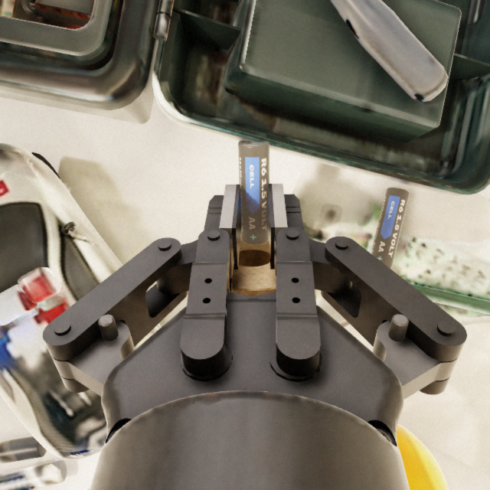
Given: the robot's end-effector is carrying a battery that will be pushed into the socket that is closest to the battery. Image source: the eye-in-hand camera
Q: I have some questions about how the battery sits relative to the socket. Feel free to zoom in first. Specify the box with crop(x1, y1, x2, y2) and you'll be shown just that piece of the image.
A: crop(200, 150, 370, 320)
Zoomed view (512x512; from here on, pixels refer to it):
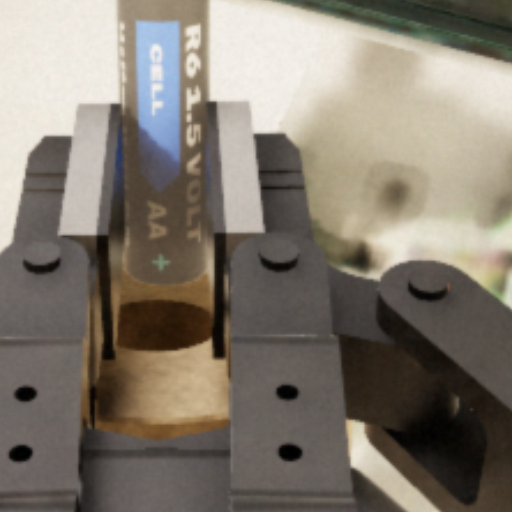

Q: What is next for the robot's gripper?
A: Swing the battery's tail end 4° to the far side, pivoting on its leading end. Shift the battery 8.0 mm to the near side. Then slide it straight in.

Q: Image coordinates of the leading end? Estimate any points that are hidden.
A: [166, 273]

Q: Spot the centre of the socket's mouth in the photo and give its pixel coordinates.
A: [156, 324]

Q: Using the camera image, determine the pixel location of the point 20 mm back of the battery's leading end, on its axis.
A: [165, 159]

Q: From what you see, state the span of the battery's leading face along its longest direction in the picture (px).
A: 85

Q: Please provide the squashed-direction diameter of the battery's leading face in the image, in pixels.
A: 38

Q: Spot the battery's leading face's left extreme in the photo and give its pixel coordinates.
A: [124, 274]

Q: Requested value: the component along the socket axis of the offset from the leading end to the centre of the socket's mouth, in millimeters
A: 5.5

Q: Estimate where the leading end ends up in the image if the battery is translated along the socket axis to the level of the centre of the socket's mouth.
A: [166, 304]

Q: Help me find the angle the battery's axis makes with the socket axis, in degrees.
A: 4
